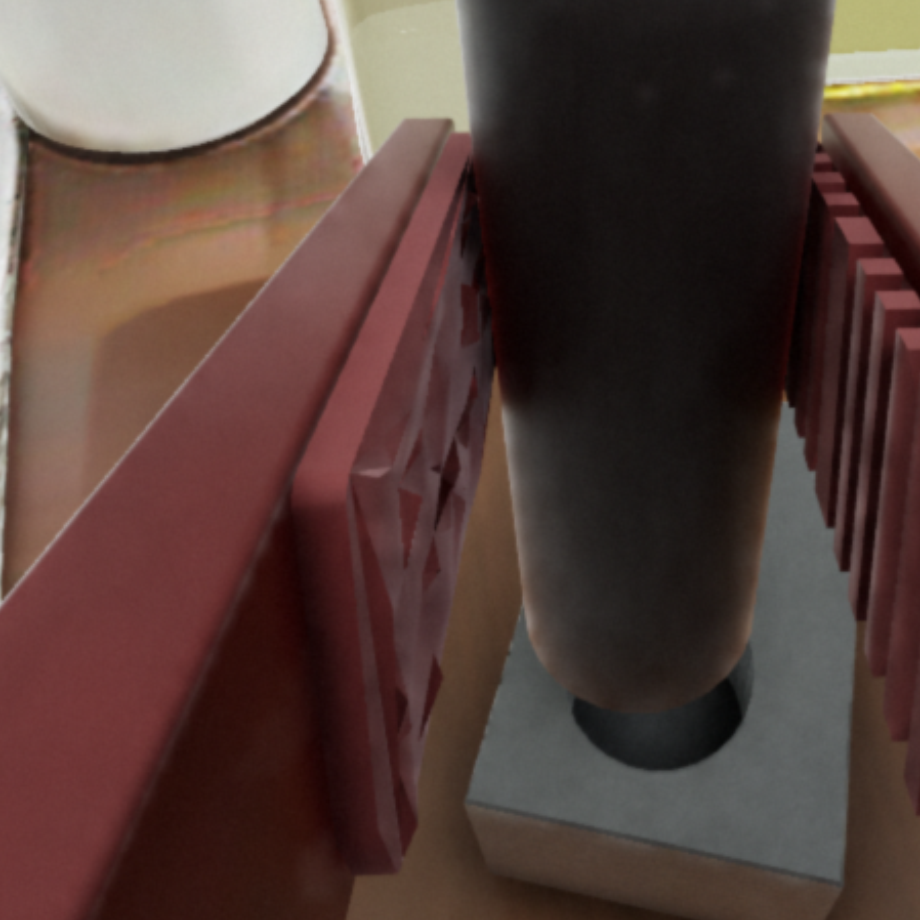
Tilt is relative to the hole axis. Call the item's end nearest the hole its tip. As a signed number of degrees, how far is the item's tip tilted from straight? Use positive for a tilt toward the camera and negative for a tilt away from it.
+6.7°
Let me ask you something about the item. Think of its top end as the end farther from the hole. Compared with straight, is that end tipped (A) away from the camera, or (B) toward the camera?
A
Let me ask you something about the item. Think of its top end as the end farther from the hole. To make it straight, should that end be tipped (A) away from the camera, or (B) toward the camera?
B
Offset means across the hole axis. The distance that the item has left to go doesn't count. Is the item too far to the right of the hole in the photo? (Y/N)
N
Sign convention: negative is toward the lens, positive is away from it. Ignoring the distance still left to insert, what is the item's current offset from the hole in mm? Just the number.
-5.0
